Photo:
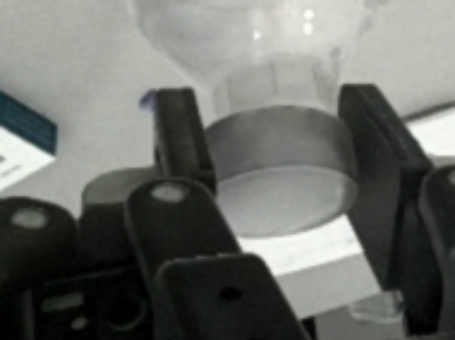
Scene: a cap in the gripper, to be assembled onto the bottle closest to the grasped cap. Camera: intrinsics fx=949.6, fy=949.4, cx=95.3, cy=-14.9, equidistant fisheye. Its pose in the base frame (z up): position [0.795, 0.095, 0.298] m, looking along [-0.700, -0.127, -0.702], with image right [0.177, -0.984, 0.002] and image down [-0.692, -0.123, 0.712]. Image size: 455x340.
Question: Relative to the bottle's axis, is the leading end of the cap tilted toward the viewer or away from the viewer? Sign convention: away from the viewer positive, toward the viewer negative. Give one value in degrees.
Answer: -6
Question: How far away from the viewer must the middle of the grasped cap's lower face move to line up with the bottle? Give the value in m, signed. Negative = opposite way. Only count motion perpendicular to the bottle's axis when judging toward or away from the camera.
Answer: 0.0063
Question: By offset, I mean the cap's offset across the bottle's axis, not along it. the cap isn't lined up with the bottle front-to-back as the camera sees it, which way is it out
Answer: forward, toward the camera
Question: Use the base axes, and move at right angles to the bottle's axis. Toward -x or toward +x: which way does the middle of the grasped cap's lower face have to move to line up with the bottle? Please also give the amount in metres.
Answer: -x, 0.0048 m
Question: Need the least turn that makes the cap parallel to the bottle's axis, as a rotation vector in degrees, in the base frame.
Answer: [-2, 6, 0]
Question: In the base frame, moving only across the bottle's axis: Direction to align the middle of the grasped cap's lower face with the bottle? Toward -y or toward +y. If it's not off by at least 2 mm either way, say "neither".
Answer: -y
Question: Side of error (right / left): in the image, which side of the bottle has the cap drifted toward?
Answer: Left
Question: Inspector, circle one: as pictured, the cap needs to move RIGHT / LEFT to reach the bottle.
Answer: Right
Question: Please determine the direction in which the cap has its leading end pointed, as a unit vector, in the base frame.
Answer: [0.10, 0.03, -0.99]
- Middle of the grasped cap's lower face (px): (268, 146)
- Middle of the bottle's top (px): (281, 132)
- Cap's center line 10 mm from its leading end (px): (275, 196)
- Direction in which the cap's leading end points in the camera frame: [-0.01, -0.78, 0.62]
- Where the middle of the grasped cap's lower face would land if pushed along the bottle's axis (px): (264, 114)
